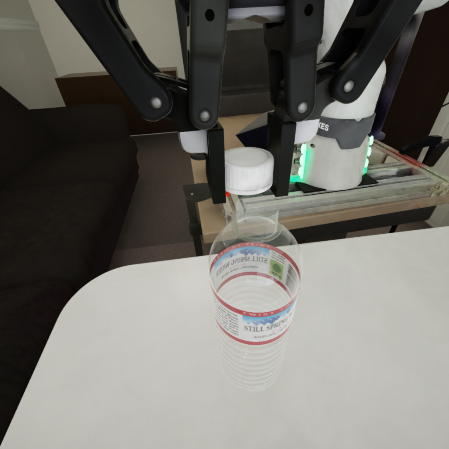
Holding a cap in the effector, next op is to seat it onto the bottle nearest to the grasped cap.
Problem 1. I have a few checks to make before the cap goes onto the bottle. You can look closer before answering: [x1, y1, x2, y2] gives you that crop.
[160, 110, 320, 270]
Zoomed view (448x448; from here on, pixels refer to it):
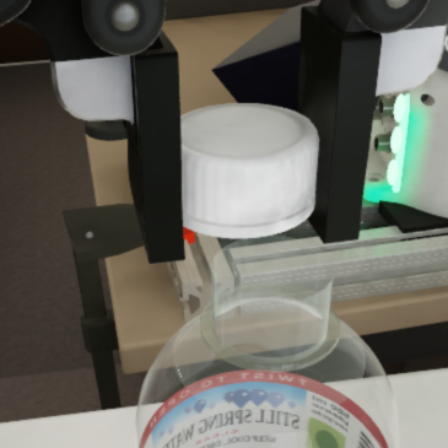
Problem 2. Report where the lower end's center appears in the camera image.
(240,200)
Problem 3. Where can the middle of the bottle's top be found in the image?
(269,320)
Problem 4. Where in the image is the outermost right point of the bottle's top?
(340,322)
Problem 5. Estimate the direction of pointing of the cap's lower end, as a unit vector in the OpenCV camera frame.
[0.04, 0.78, 0.62]
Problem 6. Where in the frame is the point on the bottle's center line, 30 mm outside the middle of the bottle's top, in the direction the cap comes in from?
(275,193)
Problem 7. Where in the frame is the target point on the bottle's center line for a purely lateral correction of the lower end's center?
(274,210)
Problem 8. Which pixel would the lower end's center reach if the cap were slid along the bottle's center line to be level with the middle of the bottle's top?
(239,309)
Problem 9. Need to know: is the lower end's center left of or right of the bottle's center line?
Left
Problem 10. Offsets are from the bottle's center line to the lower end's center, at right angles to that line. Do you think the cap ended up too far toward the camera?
No
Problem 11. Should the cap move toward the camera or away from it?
toward
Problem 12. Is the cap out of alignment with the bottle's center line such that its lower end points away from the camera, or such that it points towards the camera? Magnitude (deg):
0°
